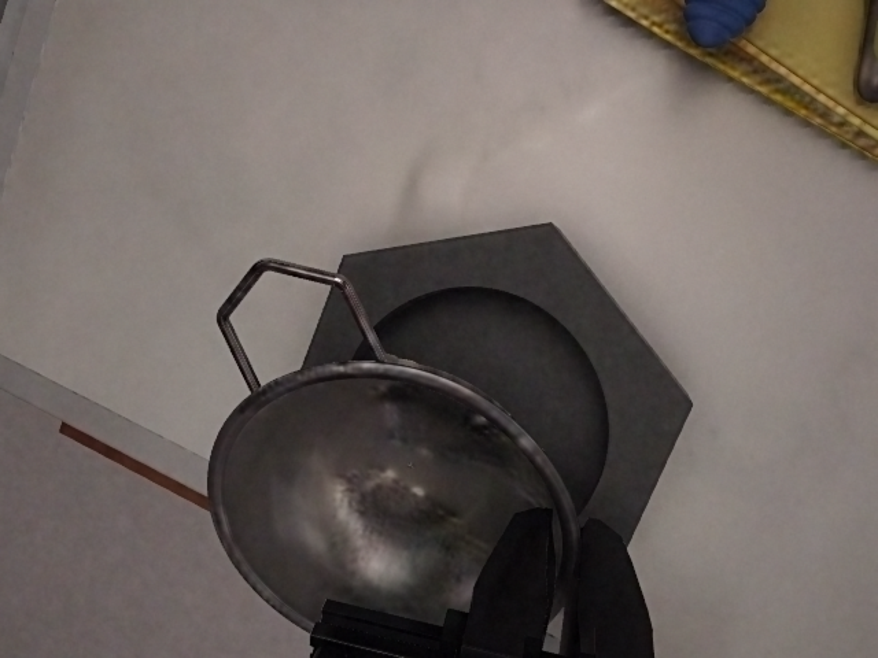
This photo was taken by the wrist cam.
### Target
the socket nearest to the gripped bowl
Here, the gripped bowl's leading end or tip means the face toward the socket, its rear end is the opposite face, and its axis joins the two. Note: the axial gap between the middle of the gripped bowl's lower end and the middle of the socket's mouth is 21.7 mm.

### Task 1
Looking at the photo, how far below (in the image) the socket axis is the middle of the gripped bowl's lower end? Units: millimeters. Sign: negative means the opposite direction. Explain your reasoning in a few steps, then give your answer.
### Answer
Leading end at (411, 464), socket at (466, 425)
Gap along the axis ≈ 21.7 mm
Pushed straight in, it lands at (431, 449)
Its miss has a component of 25.9 px toward the bottom of the picture
Scale that way ≈ 3.12 px/mm
Offset = 25.9 / 3.12 = 8.3 mm
Answer: 8.3
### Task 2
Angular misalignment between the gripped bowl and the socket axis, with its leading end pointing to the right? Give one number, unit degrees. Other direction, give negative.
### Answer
-2
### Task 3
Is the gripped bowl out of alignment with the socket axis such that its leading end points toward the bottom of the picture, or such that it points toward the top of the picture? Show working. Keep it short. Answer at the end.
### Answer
Leading end at (411, 464)
20 mm back along its center line: (394, 509)
If it were straight, that would be at (389, 481)
The difference has a component of 29.0 px toward the bottom of the picture
At about 3.7 px/mm, that's 29.0 / 3.7 = 7.8 mm
Its rear end leans asin(7.8 / 20) = 23° that way, so its leading end points toward the top of the picture
Answer: up
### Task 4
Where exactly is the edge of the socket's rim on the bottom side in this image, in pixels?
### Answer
(466, 561)
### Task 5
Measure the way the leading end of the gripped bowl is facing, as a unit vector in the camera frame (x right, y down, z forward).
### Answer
[0.20, -0.44, 0.88]
